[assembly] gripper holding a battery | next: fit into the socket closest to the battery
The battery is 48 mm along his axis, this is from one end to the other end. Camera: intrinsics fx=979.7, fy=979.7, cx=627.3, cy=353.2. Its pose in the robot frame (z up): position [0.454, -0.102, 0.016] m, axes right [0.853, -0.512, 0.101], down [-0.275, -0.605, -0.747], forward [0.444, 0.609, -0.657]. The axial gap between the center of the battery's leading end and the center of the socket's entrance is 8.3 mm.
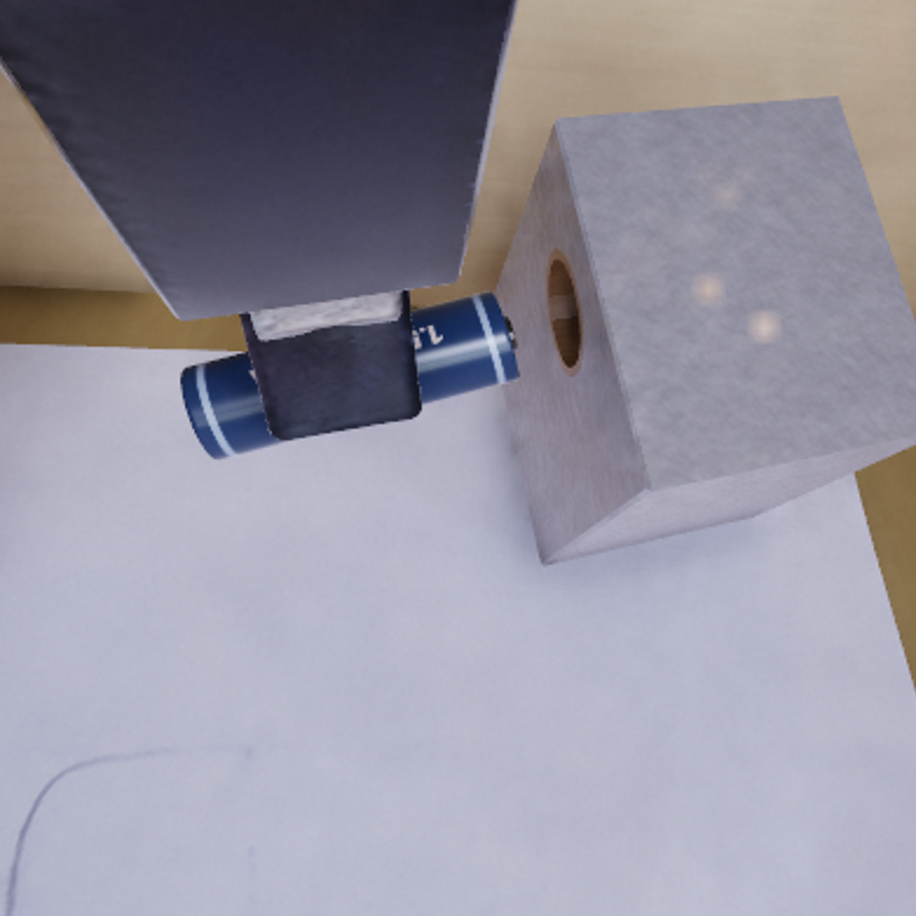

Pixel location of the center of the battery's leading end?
(513, 334)

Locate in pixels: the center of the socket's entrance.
(563, 314)

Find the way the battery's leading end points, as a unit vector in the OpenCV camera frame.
[0.95, -0.27, 0.17]

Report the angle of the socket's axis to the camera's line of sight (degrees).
75

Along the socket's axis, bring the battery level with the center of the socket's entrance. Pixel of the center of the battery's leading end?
(564, 327)

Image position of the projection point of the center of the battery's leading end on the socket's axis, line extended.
(512, 321)

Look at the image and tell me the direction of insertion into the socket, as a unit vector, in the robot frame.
[0.98, -0.19, 0.00]

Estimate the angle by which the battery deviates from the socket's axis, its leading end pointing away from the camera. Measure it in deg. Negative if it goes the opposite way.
-8

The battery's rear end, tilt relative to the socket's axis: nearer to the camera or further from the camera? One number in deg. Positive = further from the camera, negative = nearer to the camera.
8

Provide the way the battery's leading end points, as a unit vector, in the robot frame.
[0.96, -0.22, 0.18]

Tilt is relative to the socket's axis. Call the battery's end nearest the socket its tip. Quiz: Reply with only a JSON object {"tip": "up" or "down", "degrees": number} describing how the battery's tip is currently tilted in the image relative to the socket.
{"tip": "up", "degrees": 7}

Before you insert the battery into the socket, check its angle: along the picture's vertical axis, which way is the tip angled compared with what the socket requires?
Up

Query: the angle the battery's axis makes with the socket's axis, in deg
11
